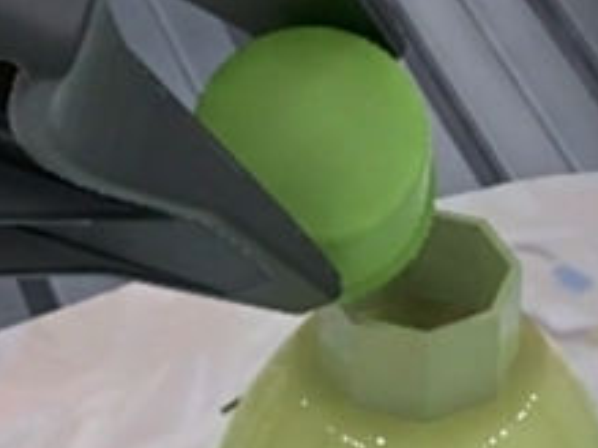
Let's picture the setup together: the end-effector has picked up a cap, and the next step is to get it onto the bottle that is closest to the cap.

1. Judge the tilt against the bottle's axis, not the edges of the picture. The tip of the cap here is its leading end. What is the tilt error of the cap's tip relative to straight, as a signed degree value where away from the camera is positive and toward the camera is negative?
+28°
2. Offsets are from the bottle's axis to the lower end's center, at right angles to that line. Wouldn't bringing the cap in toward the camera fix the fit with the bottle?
Yes
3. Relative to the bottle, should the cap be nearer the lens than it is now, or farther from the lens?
Nearer
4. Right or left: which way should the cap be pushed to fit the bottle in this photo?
It should be pushed to the right.
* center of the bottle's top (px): [419, 270]
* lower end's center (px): [308, 189]
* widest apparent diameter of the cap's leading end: 254 px
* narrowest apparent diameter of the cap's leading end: 233 px
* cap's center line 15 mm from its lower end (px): [308, 145]
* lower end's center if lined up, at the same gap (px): [420, 210]
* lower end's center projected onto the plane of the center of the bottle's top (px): [310, 249]
